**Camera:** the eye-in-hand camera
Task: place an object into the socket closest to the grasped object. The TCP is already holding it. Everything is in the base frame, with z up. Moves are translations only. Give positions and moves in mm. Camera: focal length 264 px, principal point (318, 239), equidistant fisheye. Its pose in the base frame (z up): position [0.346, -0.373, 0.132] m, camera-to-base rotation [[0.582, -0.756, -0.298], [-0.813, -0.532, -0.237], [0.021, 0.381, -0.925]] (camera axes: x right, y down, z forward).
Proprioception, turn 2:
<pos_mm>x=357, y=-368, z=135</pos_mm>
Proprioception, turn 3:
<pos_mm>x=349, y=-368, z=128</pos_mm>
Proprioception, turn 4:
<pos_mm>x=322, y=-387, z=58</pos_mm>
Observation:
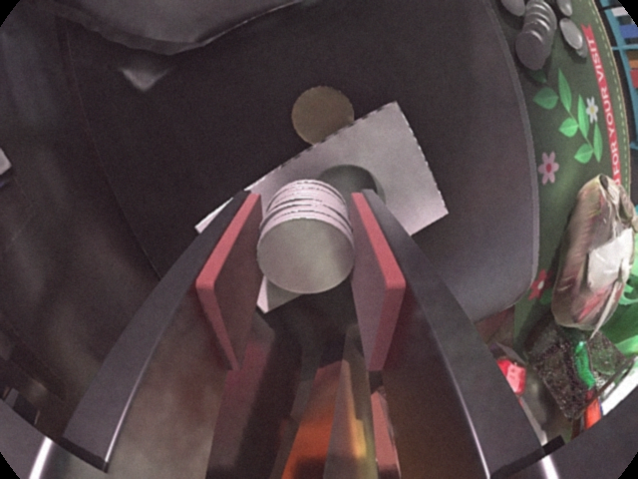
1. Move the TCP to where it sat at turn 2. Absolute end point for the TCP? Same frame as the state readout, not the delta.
x=357, y=-368, z=135
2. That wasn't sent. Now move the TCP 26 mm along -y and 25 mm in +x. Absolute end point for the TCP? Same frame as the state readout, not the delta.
x=347, y=-413, z=58
